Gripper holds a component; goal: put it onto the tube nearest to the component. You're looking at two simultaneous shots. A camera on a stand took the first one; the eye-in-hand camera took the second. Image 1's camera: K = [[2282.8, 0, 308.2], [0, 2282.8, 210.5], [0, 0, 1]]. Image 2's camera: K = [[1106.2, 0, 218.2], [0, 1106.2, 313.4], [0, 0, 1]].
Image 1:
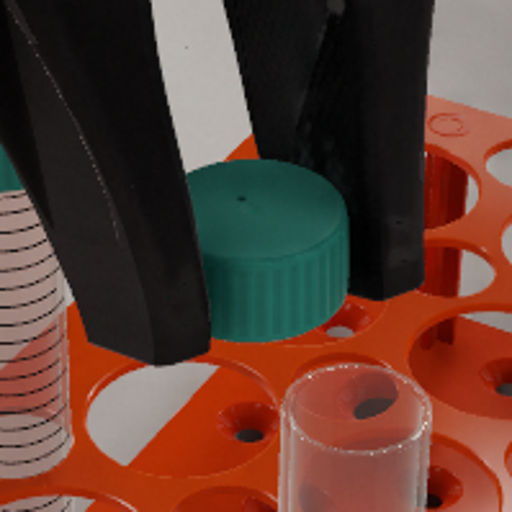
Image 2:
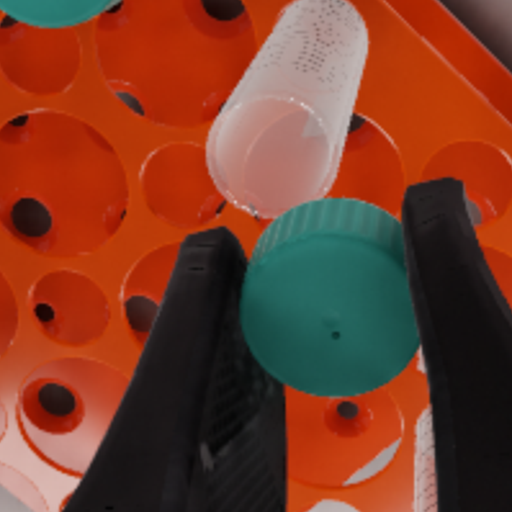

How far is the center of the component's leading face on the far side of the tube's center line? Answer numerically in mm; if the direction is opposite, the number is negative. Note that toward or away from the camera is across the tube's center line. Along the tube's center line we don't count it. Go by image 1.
+9.3
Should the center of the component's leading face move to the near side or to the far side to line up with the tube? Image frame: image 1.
Near side
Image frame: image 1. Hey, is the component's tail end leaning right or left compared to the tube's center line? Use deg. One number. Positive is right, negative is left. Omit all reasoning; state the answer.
-1.1
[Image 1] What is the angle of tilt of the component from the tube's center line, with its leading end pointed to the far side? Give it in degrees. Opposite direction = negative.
-0.4
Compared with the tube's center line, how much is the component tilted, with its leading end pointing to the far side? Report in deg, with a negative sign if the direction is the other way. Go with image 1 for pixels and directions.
-0.4
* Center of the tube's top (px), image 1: (356, 409)
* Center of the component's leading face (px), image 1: (251, 286)
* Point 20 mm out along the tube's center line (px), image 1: (364, 261)
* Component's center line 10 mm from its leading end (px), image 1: (251, 211)
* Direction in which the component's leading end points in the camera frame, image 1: [-0.01, 0.83, 0.55]
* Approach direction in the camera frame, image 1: [-0.03, 0.83, 0.56]
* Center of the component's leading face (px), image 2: (337, 280)
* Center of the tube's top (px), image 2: (271, 155)
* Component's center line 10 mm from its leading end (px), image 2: (331, 317)
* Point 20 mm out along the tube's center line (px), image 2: (247, 211)
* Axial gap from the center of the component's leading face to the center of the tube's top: 9.4 mm
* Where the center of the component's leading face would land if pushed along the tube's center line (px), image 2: (342, 251)
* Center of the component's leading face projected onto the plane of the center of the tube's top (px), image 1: (250, 353)
